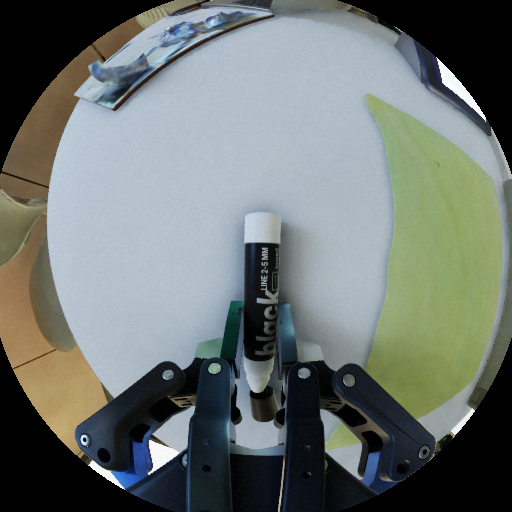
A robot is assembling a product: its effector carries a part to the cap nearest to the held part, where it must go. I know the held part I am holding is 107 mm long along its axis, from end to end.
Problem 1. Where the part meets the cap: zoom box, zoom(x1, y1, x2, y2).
zoom(190, 340, 290, 440)
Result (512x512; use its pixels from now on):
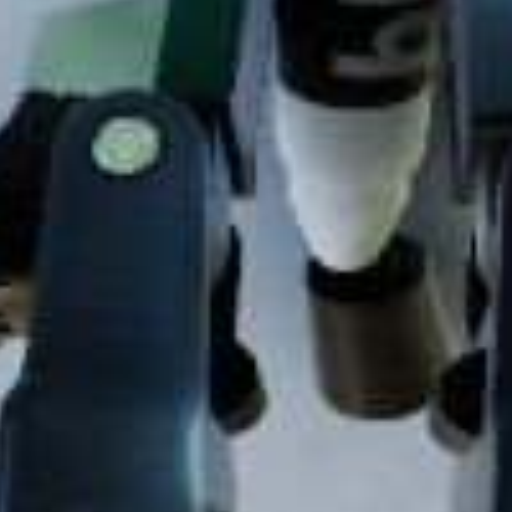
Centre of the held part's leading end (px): (346, 250)
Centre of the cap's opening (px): (365, 267)
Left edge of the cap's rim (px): (308, 276)
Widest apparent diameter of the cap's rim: 114 px
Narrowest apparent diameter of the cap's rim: 69 px
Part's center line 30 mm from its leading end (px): (353, 59)
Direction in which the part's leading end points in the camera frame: [-0.02, 1.00, -0.01]
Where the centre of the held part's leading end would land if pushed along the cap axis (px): (350, 269)
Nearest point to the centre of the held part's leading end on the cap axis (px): (361, 248)
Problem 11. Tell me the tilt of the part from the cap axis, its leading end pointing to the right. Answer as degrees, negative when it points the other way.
-9
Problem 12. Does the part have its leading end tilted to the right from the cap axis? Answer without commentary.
No
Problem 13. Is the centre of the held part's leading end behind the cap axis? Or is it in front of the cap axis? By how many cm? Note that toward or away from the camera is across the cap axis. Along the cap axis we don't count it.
0.00 cm
